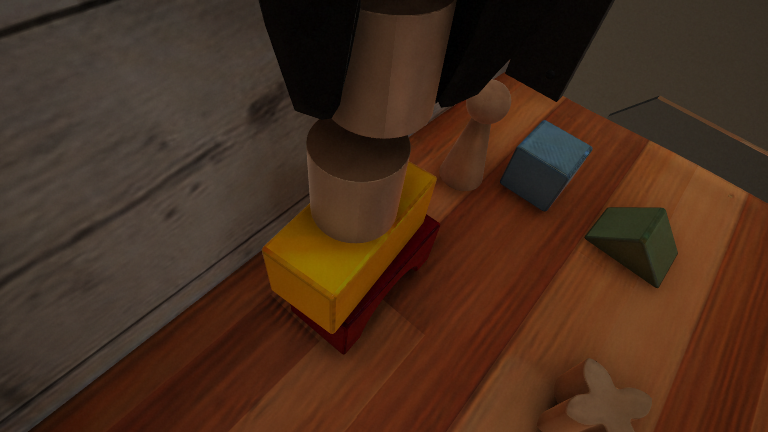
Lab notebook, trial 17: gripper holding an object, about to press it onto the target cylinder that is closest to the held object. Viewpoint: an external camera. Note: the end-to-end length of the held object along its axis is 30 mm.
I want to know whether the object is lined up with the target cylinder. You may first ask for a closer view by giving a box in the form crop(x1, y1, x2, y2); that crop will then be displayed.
crop(200, 0, 490, 290)
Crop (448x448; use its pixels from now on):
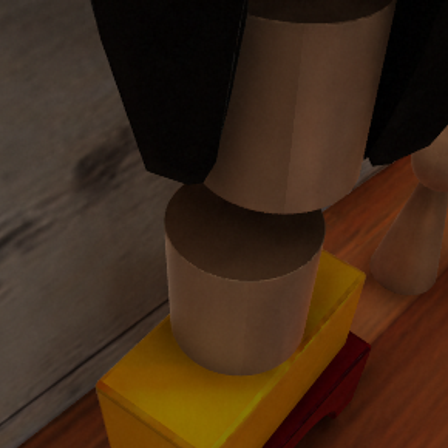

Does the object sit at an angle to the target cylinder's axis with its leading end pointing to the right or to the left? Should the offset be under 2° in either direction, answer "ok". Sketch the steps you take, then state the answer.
Leading end at (276, 159)
20 mm back along its center line: (286, 46)
If it were straight, that would be at (290, 50)
The difference has a component of 3.6 px to the left
At about 6.8 px/mm, that's 3.6 / 6.8 = 0.5 mm
Its top leans asin(0.5 / 20) = 1° that way, so its leading end points to the right
Answer: ok

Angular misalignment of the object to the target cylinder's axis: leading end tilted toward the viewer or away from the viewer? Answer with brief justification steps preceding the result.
If it were straight, the object would be seen about 51° from end-on
It's seen about 54° from end-on
Its top leans 54 - 51 = 3° away from the viewer, so its leading end points toward the viewer
Answer: toward

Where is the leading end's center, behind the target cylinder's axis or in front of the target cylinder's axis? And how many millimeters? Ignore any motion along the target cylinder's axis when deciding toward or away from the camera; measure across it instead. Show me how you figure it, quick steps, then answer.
Leading end at (276, 159), target cylinder at (245, 219)
Gap along the axis ≈ 8.9 mm
Pushed straight on, it lands at (271, 198)
Its miss has a component of 23.3 px away from the viewer
Scale that way ≈ 3.87 px/mm
Offset = 23.3 / 3.87 = 6.0 mm
Answer: 6.0 mm behind
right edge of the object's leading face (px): (360, 167)
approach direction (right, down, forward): [-0.11, 0.59, 0.80]
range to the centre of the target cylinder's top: 11.7 cm
